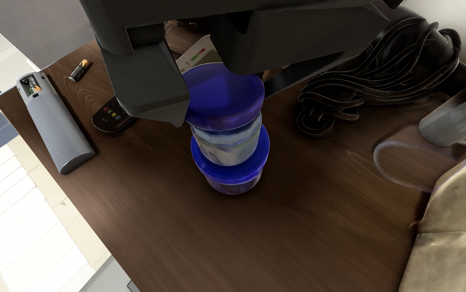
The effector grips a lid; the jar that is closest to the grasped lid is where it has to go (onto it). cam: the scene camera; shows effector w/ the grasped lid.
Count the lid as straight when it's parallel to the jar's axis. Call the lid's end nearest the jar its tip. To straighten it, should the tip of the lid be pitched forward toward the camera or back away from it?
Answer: The tip should be pitched back away from the camera.
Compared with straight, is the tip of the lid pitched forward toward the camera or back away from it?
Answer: The tip is pitched forward toward the camera.
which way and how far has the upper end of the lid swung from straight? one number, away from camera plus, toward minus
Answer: +9.7°
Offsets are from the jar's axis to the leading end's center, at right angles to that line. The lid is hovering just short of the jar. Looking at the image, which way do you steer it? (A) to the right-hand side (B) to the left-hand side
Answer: A
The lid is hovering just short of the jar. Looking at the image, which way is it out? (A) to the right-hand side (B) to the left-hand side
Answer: B
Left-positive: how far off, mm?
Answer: 3 mm
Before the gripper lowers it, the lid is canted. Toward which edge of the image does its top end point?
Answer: Right
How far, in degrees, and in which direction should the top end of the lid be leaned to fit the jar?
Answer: 6.7° to the left
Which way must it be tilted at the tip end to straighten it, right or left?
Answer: right
